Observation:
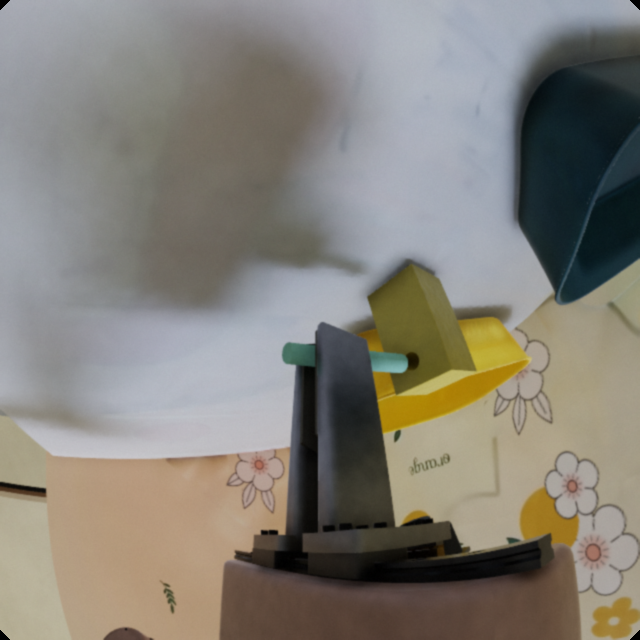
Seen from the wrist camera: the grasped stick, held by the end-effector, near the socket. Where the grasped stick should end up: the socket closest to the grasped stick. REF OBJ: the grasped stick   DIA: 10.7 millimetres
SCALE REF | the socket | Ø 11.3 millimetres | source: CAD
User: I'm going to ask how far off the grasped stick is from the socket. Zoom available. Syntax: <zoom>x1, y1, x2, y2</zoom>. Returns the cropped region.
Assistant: <zoom>340, 320, 440, 420</zoom>
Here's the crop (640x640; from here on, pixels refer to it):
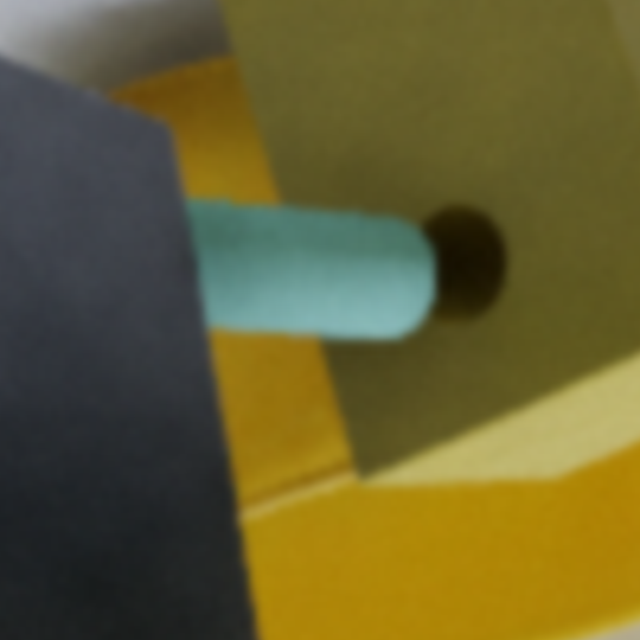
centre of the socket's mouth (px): (456, 264)
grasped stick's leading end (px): (391, 278)
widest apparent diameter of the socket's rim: 121 px
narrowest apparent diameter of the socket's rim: 98 px
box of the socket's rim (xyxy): [407, 204, 506, 325]
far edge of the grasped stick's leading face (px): (346, 273)
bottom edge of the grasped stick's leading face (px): (384, 339)
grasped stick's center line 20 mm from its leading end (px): (234, 266)
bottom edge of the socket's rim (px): (449, 325)
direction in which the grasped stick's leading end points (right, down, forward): [0.82, 0.15, 0.56]
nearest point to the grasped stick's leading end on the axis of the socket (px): (375, 255)
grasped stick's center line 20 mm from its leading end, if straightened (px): (247, 263)
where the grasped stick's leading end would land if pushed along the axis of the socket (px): (471, 286)

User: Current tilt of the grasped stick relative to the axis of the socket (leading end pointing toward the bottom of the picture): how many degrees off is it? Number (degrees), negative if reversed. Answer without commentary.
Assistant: -0.9

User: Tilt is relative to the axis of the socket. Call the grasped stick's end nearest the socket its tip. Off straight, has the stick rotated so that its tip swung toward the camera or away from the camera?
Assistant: Toward the camera

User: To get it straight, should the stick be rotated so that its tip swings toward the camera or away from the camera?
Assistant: Away from the camera

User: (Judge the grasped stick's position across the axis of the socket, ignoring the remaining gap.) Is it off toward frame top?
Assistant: No

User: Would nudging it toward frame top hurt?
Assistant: No

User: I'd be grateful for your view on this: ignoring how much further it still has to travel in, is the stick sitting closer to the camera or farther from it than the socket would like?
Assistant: closer
